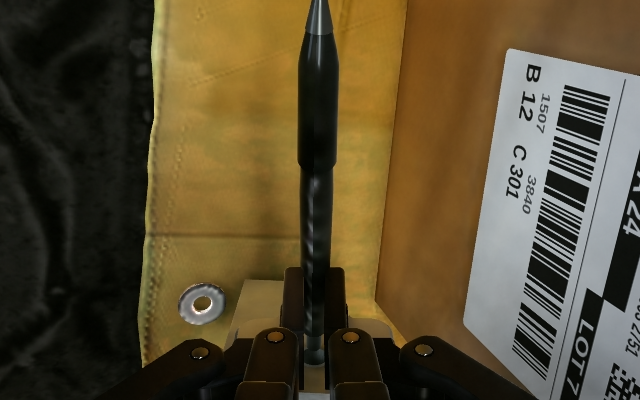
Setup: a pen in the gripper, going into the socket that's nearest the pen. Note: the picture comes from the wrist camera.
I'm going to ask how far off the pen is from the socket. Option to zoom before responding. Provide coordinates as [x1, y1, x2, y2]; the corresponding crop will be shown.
[250, 250, 400, 400]
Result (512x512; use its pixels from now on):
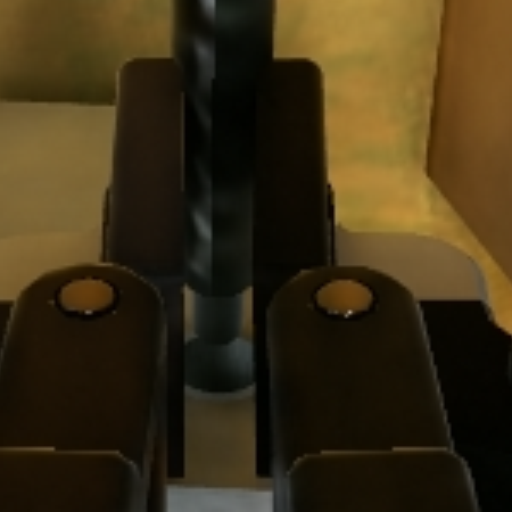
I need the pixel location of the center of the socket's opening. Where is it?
(218, 363)
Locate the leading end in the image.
(217, 322)
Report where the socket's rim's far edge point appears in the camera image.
(219, 334)
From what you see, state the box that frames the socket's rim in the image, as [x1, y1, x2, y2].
[171, 334, 265, 393]
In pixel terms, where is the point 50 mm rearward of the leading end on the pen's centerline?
(222, 44)
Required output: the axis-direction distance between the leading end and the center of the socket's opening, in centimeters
0.25 cm
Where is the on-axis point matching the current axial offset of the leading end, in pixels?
(219, 345)
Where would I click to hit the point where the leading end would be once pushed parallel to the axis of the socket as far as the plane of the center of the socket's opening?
(217, 340)
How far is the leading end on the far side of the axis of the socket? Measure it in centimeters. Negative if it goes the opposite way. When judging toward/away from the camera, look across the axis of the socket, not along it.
+0.42
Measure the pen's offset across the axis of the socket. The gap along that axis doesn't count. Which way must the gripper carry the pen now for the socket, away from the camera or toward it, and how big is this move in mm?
Toward the camera, 4.2 mm.
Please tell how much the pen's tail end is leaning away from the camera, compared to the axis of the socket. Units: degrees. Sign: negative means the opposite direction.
-22
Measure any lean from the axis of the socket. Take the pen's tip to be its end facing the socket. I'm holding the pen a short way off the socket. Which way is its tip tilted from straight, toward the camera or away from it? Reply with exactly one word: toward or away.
away
